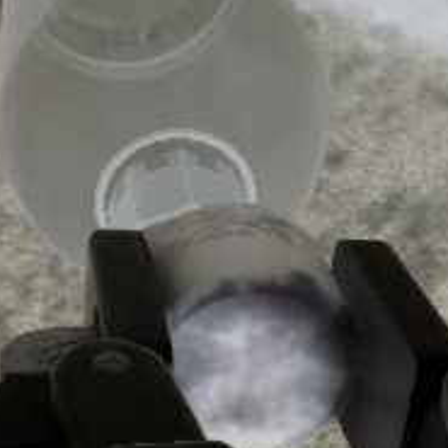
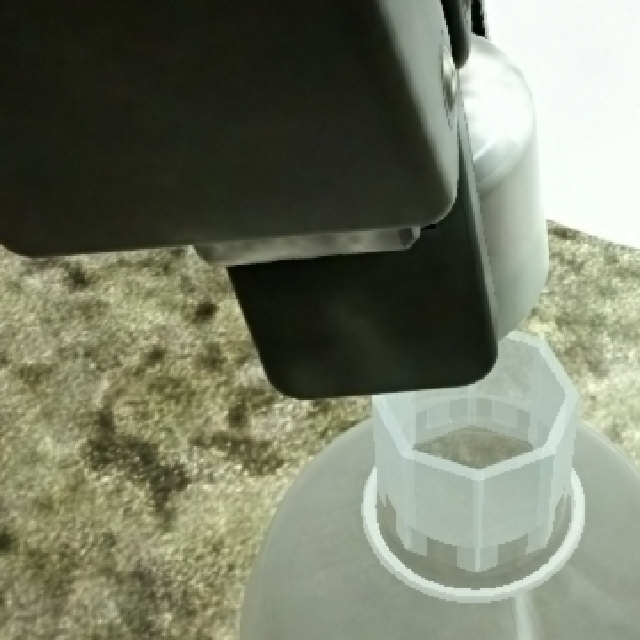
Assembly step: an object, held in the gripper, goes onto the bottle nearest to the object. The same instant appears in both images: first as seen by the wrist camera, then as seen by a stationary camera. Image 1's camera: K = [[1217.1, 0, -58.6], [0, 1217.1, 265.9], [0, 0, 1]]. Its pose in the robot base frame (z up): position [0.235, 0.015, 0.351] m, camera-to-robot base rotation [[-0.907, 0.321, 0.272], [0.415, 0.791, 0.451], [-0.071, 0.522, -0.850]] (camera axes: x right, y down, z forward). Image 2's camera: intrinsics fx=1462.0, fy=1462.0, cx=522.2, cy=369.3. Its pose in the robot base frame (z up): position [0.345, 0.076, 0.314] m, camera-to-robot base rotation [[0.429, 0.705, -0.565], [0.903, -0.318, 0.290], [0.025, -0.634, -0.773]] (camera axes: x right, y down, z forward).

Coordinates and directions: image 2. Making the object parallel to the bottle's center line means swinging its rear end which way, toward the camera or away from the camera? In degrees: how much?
toward, 1°
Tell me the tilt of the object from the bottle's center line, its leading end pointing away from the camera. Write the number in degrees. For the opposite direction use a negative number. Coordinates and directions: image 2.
-1
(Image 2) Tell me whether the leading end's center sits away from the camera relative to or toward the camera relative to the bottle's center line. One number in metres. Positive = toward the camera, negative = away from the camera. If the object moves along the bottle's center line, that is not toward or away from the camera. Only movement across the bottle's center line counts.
-0.0031
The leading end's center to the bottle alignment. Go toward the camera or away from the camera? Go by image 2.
toward
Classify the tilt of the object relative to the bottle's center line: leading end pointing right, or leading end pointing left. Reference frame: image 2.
right
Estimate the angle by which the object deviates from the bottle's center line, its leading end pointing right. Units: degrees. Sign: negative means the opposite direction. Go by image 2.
6
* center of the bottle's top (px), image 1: (187,268)
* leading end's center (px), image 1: (225,294)
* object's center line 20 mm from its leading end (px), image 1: (249,365)
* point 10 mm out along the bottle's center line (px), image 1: (194,302)
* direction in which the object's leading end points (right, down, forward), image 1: [0.06, -0.43, 0.90]
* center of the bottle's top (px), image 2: (476,395)
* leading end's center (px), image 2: (411,266)
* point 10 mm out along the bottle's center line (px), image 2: (476,337)
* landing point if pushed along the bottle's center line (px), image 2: (417,375)
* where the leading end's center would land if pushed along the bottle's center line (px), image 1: (210,232)
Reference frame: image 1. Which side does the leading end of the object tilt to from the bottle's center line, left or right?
left
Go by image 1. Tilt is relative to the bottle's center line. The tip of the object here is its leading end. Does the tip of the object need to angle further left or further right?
Further right
